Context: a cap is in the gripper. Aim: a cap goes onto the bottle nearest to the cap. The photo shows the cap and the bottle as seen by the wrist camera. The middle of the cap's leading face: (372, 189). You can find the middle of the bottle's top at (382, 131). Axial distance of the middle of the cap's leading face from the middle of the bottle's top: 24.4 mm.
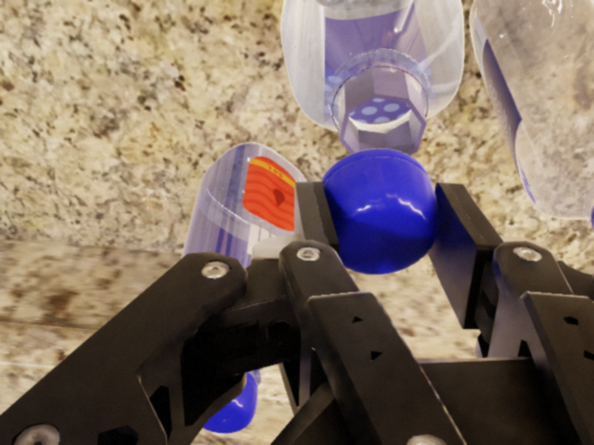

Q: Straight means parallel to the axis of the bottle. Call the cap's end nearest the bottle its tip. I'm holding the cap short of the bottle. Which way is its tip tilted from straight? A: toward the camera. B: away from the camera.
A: A
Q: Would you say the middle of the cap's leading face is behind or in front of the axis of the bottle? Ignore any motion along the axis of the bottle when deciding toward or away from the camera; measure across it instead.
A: Behind
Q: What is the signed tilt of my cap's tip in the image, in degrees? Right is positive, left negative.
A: -4°
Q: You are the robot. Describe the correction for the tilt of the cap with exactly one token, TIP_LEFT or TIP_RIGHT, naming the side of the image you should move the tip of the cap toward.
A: TIP_RIGHT
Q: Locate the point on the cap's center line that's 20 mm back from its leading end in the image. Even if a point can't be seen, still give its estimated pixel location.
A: (382, 242)
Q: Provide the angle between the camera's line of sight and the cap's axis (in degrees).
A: 43°
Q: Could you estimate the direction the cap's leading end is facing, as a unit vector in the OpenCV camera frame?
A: [-0.04, -0.71, 0.70]
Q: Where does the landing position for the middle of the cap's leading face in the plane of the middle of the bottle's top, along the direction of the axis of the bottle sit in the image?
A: (368, 140)
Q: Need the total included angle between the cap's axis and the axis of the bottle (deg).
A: 6°
